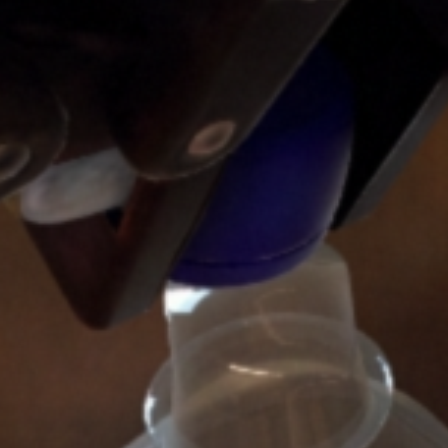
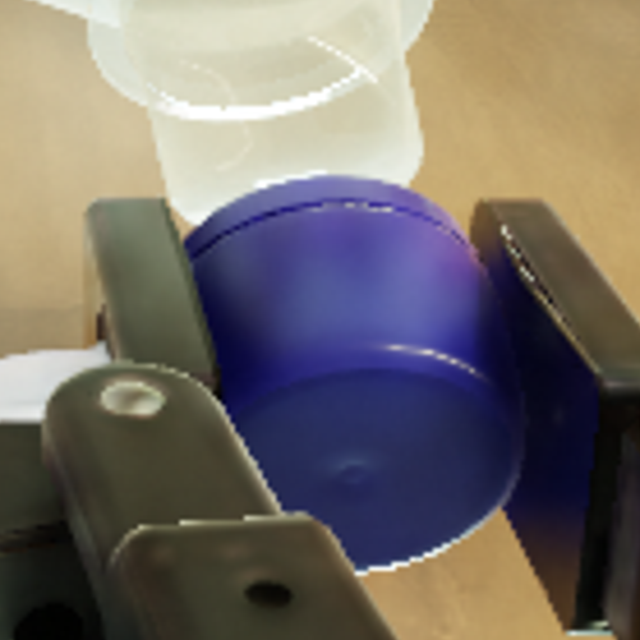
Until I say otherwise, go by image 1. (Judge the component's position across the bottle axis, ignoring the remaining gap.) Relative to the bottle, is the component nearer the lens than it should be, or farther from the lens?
Farther

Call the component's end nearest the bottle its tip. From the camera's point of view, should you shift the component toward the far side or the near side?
The near side

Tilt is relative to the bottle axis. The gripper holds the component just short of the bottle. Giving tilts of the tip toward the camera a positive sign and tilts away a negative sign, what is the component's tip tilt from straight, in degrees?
-10°

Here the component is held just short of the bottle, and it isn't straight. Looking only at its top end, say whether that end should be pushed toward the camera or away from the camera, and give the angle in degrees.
Away from the camera, 10°

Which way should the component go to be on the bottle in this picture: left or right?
right

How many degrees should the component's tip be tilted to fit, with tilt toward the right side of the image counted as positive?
10°
